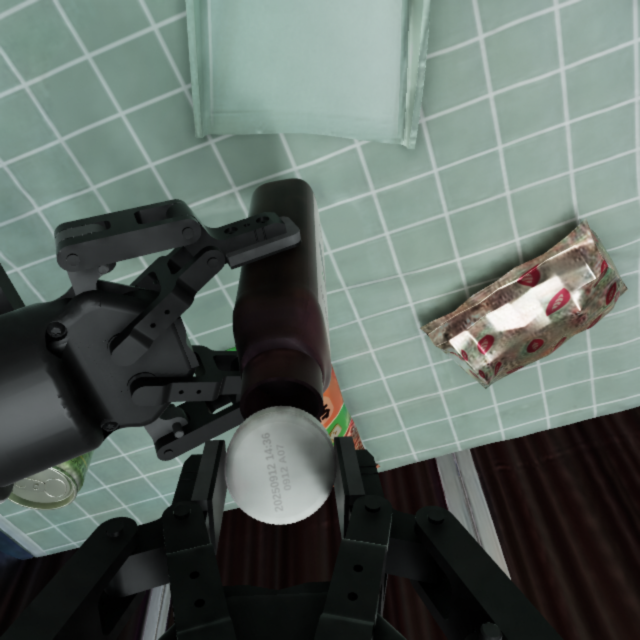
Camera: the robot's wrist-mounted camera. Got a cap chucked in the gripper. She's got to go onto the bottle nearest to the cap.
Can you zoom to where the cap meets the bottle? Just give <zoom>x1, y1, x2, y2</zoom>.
<zoom>140, 310, 390, 560</zoom>
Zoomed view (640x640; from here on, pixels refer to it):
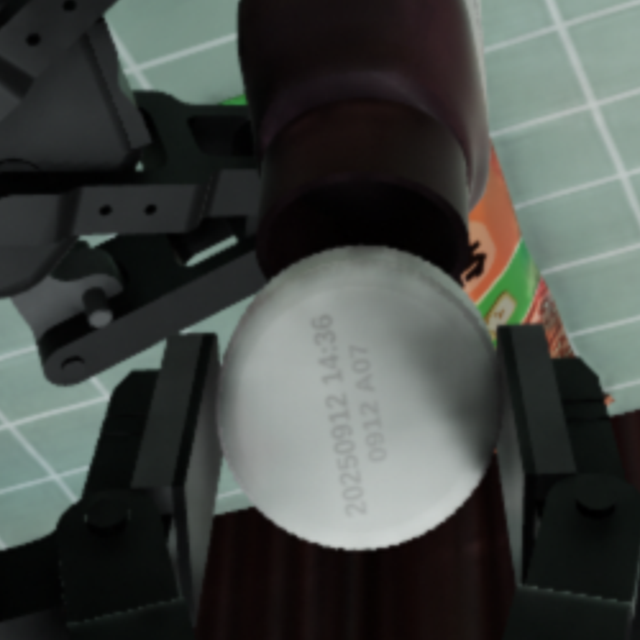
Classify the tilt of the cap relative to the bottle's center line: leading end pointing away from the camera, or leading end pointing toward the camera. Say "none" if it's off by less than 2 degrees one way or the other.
Away
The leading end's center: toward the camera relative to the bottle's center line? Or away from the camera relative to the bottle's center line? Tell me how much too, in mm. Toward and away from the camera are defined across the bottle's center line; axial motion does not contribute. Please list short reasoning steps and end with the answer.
Leading end at (361, 382), bottle at (362, 250)
Gap along the axis ≈ 22.3 mm
Pushed straight on, it lands at (364, 272)
Its miss has a component of 22.0 px away from the camera
Scale that way ≈ 4.26 px/mm
Offset = 22.0 / 4.26 = 5.2 mm
So: Away, 5.2 mm
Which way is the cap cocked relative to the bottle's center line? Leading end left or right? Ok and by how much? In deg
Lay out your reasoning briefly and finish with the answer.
Leading end at (361, 382)
10 mm back along its center line: (360, 397)
If it were straight, that would be at (360, 437)
The difference has a component of 1.2 px left
At about 6.89 px/mm, that's 1.2 / 6.89 = 0.2 mm
Its tail end leans asin(0.2 / 10) = 1° that way, so its leading end points right
So: Right, 1 degree
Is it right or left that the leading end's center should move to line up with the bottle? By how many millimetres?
Left, 0.3 mm
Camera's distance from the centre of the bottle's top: 23.7 cm
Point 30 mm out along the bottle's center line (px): (359, 401)
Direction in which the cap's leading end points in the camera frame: [-0.05, 0.02, 1.00]
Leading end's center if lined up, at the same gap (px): (360, 359)
